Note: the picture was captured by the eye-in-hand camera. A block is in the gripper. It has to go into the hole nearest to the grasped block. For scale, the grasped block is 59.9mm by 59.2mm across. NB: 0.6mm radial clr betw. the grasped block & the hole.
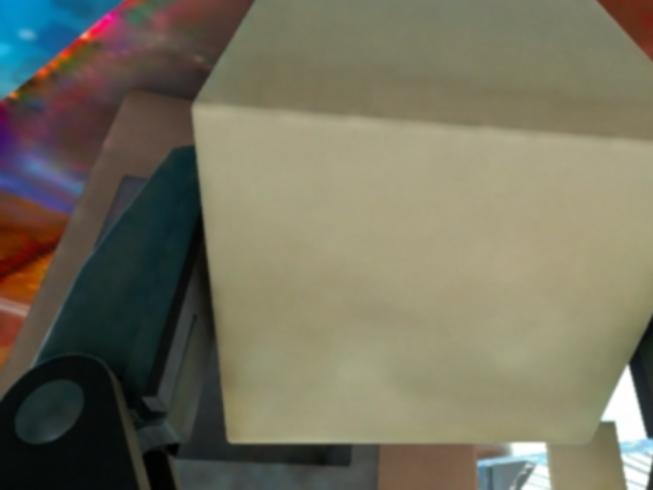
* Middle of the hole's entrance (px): (239, 323)
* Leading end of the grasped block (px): (411, 305)
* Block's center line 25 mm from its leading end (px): (426, 211)
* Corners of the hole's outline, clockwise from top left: (142, 198), (369, 235), (351, 467), (48, 453)
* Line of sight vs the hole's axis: 20 degrees
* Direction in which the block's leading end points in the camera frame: [-0.14, 0.83, 0.54]
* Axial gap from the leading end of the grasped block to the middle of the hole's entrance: 38.0 mm
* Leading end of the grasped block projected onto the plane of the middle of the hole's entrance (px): (368, 362)

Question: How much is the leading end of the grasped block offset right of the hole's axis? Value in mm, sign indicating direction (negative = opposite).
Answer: 33.2

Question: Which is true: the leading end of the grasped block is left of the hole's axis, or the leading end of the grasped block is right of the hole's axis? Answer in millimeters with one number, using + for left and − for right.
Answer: -33.2

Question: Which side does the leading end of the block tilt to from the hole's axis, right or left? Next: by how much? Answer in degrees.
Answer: Right, 15 degrees

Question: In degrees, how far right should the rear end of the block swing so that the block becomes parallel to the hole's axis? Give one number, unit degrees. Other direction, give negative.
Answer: 15

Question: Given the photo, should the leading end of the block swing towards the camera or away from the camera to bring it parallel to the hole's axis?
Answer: Away

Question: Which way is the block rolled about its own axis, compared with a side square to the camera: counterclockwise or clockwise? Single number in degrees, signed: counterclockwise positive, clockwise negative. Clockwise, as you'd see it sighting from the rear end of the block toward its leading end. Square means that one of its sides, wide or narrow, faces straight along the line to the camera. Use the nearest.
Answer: 9
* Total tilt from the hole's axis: 22 degrees
